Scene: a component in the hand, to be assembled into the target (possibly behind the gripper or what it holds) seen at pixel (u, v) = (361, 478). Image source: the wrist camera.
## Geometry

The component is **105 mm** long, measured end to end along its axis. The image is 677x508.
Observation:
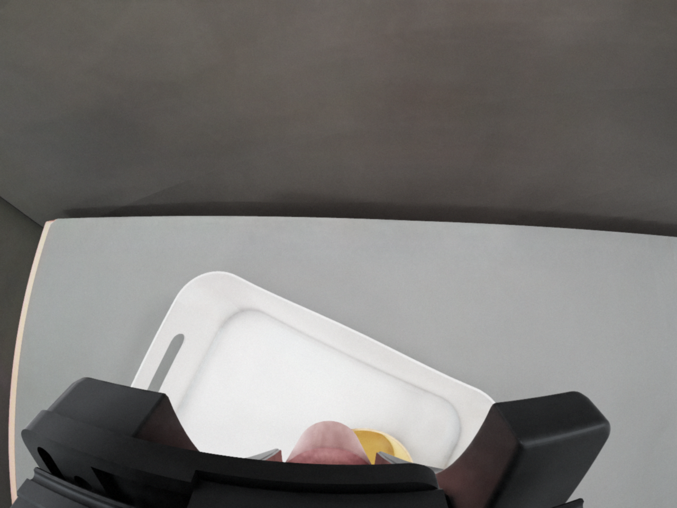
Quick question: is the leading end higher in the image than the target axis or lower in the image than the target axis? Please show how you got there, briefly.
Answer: Leading end at (328, 450), target at (361, 478)
Gap along the axis ≈ 6.6 mm
Pushed straight in, it lands at (330, 449)
Its miss has a component of 29.3 px toward the top of the picture
Scale that way ≈ 1.3 px/mm
Offset = 29.3 / 1.3 = 22.5 mm
Answer: Higher

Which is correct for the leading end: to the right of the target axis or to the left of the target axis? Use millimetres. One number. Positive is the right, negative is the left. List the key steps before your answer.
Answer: Leading end at (328, 450), target at (361, 478)
Gap along the axis ≈ 6.6 mm
Pushed straight in, it lands at (330, 449)
Its miss has a component of 31.4 px to the left
Scale that way ≈ 1.42 px/mm
Offset = 31.4 / 1.42 = 22.1 mm
Answer: -22.1

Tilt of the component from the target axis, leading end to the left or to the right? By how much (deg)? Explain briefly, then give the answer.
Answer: Leading end at (328, 450)
30 mm back along its center line: (328, 460)
If it were straight, that would be at (322, 460)
The difference has a component of 6.2 px to the right
At about 1.64 px/mm, that's 6.2 / 1.64 = 3.8 mm
Its rear end leans asin(3.8 / 30) = 7° that way, so its leading end points to the left
Answer: Left, 7 degrees

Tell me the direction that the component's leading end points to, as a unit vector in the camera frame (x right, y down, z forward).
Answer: [-0.02, 0.37, 0.93]
